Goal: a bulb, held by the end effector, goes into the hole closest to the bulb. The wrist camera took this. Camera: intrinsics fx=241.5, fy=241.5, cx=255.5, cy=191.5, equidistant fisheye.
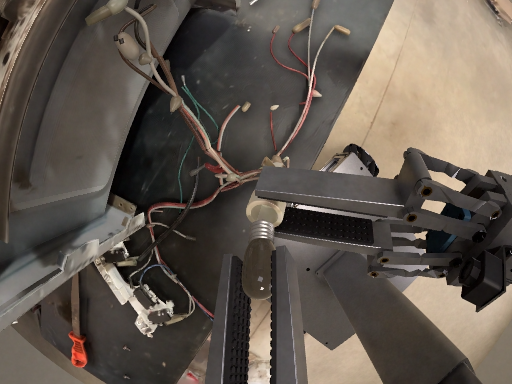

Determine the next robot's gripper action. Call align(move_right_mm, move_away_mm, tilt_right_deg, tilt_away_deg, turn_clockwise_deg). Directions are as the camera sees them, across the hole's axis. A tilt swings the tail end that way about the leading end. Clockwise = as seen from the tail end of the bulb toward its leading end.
align(0.1, -1.9, -12, -5, 0)

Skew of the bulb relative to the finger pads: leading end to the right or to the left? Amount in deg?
0 deg

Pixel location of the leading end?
(262, 220)

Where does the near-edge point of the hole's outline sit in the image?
(267, 205)

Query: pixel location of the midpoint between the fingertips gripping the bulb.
(260, 264)

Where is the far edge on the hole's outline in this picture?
(261, 224)

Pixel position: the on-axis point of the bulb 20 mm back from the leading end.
(260, 251)

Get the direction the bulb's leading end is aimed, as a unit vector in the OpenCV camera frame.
[0.05, -0.71, 0.70]

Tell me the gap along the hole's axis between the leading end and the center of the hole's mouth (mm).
2.4

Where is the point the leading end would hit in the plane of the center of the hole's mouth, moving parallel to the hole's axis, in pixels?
(263, 217)

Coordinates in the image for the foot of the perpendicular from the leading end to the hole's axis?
(263, 218)

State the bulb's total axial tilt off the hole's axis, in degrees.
13
